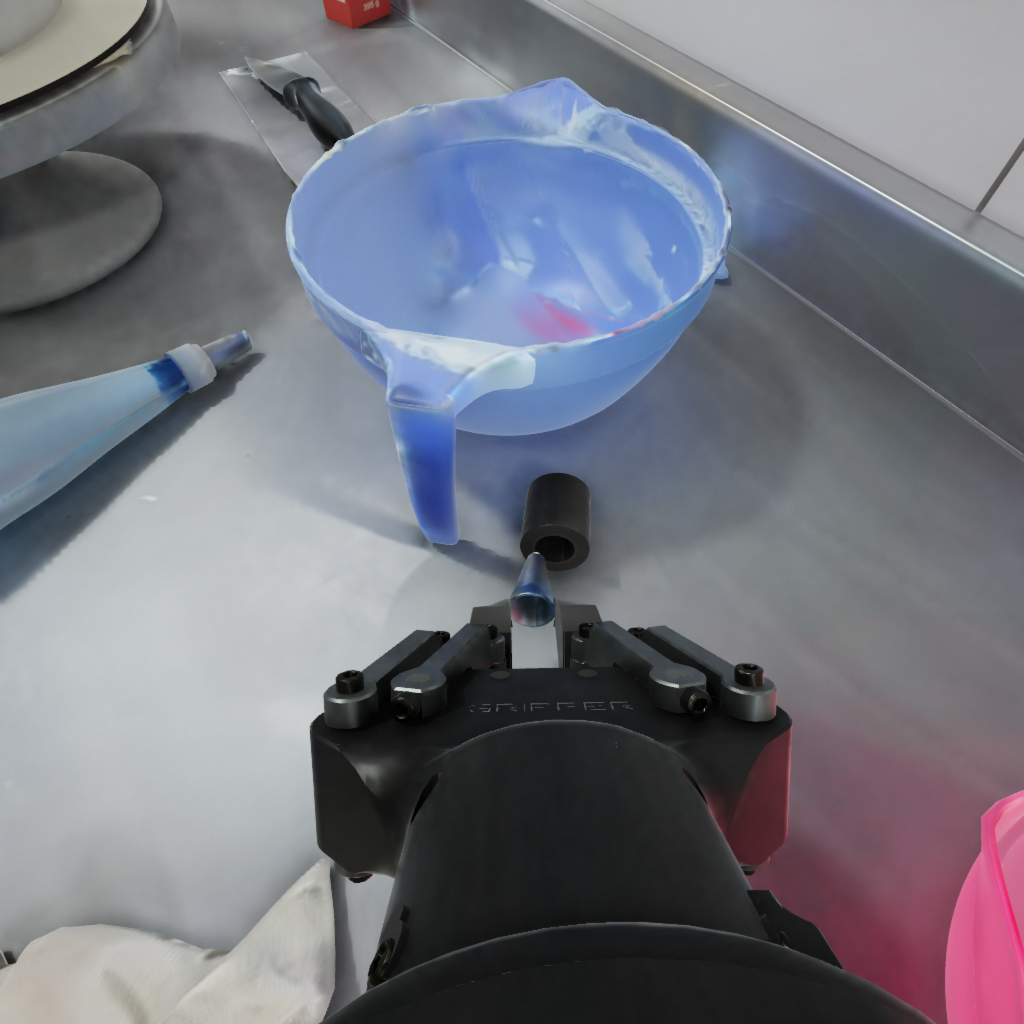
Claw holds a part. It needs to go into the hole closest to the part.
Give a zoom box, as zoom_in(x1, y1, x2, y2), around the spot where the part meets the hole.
zoom_in(470, 470, 640, 640)
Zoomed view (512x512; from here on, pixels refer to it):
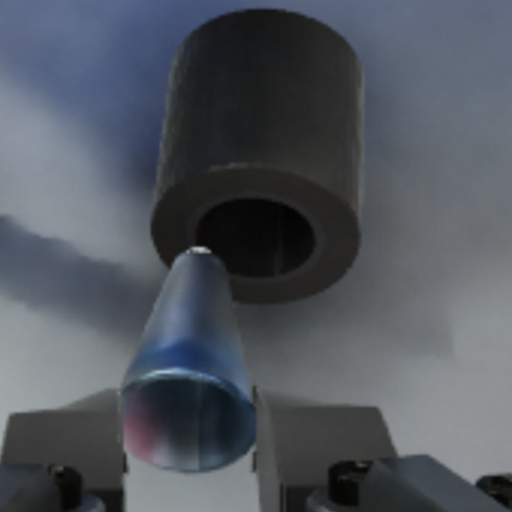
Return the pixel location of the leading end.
(199, 258)
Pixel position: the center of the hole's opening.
(255, 238)
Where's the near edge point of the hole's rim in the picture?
(259, 198)
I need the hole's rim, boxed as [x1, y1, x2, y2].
[195, 197, 315, 277]
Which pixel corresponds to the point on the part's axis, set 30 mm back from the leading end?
(183, 420)
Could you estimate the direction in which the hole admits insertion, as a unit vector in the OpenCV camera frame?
[0.11, -0.71, 0.70]
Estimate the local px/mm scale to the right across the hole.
7.0
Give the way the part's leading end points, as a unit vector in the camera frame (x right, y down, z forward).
[0.10, -0.61, 0.79]
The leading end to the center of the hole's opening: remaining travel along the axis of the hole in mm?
10.5 mm
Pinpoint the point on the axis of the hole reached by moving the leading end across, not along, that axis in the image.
(250, 295)
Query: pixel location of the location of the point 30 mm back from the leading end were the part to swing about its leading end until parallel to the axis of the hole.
(181, 440)
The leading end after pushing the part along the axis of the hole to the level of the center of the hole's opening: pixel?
(205, 201)
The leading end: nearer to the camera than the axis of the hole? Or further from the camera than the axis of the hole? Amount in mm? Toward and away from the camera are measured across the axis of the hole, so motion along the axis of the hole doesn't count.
Nearer, 6.9 mm
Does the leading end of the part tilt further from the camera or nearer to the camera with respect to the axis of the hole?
Further
